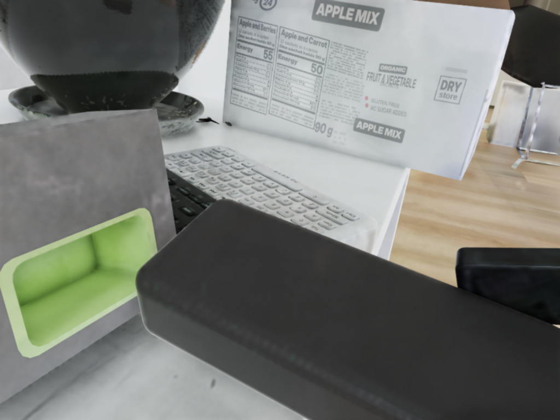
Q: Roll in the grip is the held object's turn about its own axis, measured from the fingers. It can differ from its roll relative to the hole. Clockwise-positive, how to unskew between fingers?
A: -3°
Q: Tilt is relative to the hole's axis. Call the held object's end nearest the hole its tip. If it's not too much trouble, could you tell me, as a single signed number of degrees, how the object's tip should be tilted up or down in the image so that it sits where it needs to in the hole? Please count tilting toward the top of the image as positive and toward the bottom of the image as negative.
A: -13°
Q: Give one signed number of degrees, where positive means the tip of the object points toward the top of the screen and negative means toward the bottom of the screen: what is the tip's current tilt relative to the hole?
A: 13
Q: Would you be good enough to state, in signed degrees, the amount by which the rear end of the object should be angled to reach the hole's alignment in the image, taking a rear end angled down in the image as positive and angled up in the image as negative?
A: -13°
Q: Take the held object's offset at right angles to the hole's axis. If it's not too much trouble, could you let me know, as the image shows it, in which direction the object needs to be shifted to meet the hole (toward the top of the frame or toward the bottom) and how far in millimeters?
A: Toward the bottom of the frame, 10.3 mm
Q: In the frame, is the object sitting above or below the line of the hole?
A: Above
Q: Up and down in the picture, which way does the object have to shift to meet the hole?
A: Down
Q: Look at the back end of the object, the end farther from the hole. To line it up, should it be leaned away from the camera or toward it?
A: Toward it
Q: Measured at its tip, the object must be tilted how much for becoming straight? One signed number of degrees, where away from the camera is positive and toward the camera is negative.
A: +11°
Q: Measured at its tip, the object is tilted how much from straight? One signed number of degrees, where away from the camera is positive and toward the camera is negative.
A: -11°
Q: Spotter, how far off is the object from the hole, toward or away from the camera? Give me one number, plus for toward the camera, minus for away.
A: -16.3 mm
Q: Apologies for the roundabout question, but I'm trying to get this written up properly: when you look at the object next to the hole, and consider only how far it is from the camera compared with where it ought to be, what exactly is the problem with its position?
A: It's too far from the camera
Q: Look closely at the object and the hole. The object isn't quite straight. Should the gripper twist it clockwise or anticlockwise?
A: clockwise
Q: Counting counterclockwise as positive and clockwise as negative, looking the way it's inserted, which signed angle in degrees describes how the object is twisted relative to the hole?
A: 15°
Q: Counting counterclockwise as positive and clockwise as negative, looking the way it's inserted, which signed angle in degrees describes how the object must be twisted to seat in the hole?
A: -15°
